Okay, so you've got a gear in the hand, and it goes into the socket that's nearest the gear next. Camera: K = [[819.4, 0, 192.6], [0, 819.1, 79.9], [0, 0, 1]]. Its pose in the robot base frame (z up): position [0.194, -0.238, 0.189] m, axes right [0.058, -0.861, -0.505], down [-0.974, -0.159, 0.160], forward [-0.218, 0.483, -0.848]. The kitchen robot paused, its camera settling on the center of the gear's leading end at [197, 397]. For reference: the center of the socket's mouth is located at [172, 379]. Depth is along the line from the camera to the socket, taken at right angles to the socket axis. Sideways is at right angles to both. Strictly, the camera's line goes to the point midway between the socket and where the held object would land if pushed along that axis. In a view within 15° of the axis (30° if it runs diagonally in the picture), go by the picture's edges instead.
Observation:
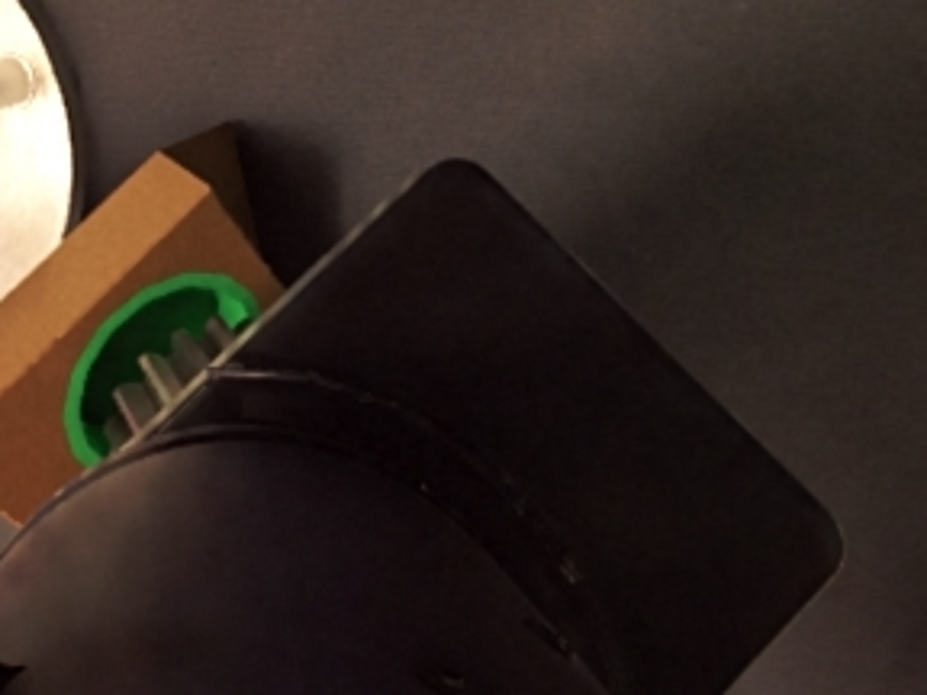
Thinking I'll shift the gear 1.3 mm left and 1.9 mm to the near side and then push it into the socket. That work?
Not yet. Swing the gear's back end 7.4 degrees right and 2.7 degrees to the near side, pivoting on its leading end. Then make that move, and guide it straight in.
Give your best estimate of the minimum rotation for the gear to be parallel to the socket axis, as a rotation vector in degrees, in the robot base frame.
[4, 3, 6]
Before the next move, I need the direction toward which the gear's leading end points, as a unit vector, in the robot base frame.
[0.16, 0.83, -0.53]
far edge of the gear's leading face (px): [238, 442]
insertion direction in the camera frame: [-0.52, -0.26, 0.81]
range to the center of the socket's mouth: 19.1 cm
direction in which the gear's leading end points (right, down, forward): [-0.44, -0.38, 0.81]
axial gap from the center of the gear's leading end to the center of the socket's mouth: 7.0 mm
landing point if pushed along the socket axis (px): [180, 379]
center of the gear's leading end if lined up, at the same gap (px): [188, 397]
